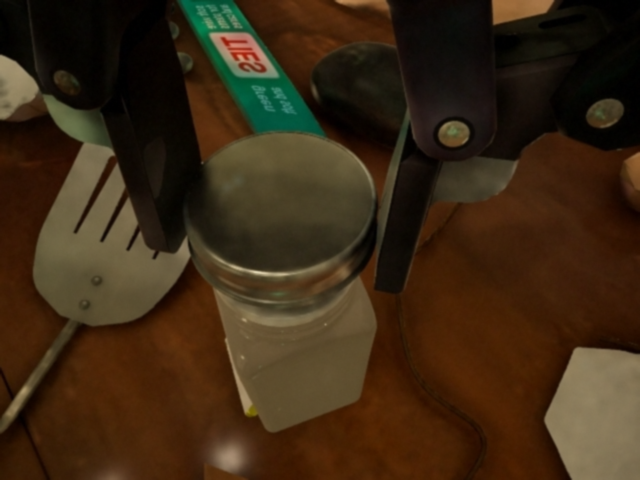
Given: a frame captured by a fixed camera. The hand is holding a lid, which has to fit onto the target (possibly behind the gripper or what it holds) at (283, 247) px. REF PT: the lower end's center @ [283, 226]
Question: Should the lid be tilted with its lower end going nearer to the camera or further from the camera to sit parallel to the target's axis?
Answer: Further

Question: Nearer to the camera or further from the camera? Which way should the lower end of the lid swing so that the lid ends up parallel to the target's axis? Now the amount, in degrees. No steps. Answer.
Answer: 4° further

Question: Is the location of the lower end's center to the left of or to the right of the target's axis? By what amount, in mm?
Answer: 0.5 mm right

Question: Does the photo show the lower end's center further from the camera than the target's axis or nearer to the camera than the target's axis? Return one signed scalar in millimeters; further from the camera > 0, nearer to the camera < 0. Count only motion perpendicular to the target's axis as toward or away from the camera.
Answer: -0.5

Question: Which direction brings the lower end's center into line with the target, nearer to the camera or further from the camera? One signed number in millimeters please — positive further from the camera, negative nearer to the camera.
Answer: 0.5

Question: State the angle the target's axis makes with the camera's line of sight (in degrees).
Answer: 32

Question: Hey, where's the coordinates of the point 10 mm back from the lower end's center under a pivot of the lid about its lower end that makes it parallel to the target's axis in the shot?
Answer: [280, 200]

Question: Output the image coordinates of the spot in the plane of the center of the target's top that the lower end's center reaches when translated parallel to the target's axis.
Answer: [285, 248]
